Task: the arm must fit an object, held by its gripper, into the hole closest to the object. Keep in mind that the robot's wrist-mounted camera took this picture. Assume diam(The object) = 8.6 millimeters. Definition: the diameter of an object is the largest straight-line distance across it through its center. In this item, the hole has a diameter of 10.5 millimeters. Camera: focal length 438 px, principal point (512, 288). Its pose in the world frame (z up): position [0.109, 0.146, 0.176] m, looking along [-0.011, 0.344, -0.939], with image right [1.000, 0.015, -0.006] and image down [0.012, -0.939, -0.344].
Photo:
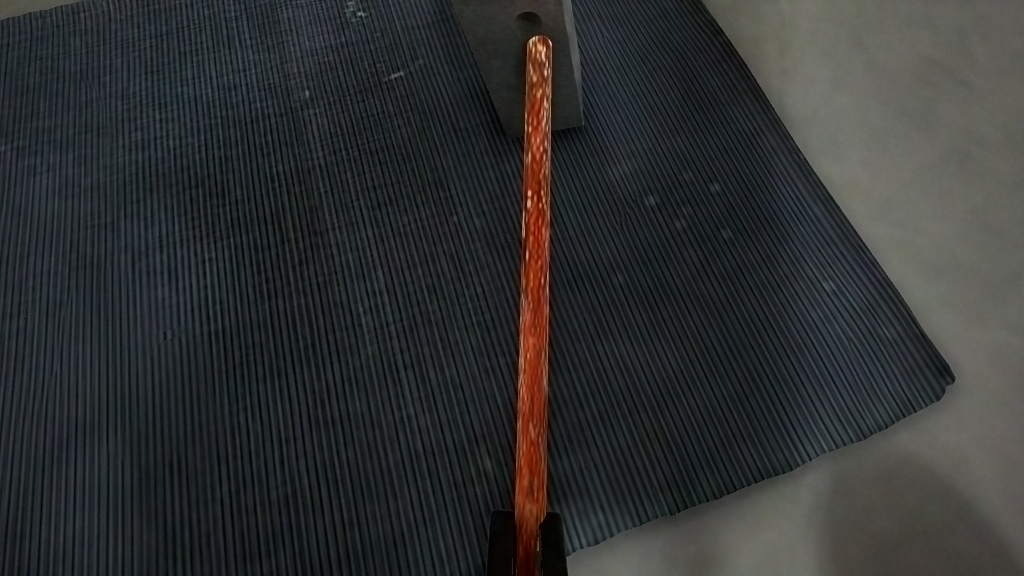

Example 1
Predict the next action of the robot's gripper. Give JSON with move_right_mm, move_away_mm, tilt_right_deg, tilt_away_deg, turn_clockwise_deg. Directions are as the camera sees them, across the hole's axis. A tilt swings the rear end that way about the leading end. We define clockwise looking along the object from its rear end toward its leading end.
{"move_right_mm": -4.0, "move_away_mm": -1.8, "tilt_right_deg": 1, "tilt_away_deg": -8, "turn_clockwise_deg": 0}
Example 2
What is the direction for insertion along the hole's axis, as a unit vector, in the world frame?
[0.00, 1.00, 0.00]
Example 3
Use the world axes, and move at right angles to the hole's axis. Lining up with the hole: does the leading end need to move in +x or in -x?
-x
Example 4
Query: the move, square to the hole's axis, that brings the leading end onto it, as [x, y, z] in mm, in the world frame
[-4.1, 0.0, 1.7]
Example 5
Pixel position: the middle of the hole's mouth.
(527, 25)
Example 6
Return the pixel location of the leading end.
(539, 44)
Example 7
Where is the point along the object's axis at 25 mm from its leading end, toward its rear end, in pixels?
(538, 108)
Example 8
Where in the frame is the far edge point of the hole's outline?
(528, 38)
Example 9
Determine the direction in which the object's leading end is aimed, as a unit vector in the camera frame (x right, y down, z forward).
[0.03, -0.98, 0.21]
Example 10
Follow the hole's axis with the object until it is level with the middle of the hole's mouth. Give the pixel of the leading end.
(539, 29)
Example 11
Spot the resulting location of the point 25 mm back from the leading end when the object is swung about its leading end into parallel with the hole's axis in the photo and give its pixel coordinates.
(539, 101)
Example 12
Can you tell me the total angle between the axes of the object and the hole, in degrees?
8°
